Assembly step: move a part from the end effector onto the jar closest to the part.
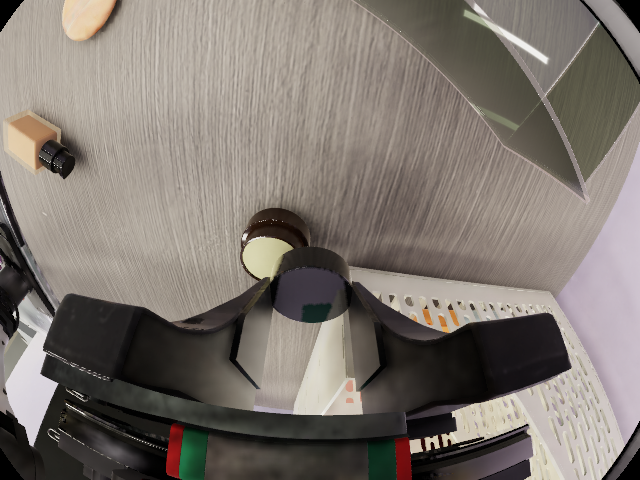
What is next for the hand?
Move the part 24.8 mm to the left and 5.7 mm away from the viewer. Then guide it straight on.

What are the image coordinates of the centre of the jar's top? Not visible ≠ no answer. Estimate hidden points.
(271, 262)

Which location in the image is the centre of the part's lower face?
(311, 277)

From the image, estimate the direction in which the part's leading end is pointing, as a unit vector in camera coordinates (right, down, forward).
[0.00, -0.59, 0.81]

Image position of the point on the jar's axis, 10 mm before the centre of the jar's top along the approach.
(268, 273)

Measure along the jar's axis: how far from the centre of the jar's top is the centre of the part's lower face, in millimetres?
13.5 mm

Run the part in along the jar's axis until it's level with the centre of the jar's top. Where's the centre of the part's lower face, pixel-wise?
(312, 262)

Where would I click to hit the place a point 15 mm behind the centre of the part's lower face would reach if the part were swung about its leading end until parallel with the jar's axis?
(309, 297)
